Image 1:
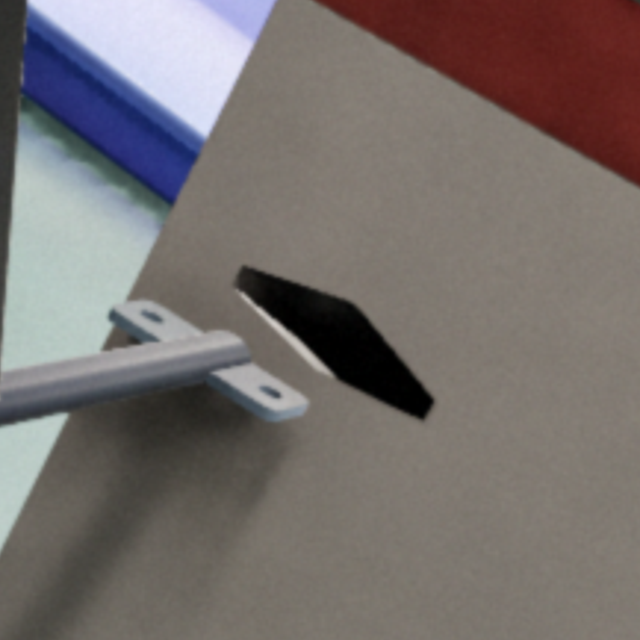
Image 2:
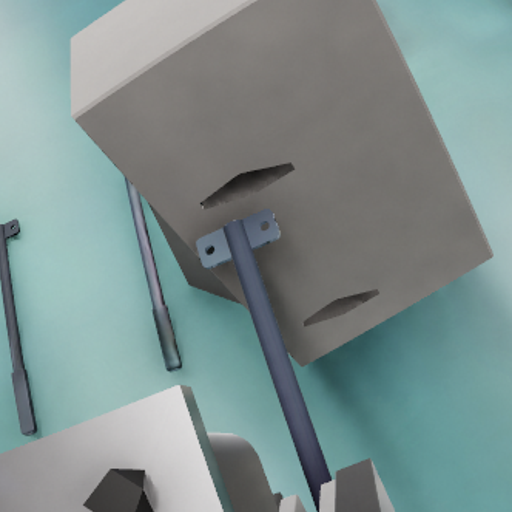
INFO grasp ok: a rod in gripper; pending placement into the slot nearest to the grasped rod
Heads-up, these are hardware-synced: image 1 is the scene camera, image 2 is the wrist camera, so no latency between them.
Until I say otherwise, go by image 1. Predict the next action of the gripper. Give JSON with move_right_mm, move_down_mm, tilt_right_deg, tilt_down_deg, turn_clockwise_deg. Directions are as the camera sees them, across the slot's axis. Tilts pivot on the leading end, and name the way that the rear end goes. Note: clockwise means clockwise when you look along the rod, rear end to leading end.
{"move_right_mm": 8.9, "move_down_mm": -1.5, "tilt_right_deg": 14, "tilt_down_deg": -15, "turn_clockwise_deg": 0}
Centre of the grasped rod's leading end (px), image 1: (229, 352)
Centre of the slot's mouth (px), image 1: (334, 336)
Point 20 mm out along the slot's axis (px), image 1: (282, 290)
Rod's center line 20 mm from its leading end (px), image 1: (111, 376)
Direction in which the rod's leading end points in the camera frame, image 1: [0.42, -0.17, 0.89]
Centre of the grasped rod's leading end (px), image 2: (232, 224)
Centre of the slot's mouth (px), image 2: (246, 184)
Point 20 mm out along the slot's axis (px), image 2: (268, 244)
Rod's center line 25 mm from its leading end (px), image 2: (266, 327)
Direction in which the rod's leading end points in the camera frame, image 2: [-0.32, -0.84, 0.45]
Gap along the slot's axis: 2.4 mm
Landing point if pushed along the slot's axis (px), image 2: (230, 217)
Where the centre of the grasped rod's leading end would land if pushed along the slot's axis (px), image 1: (236, 357)
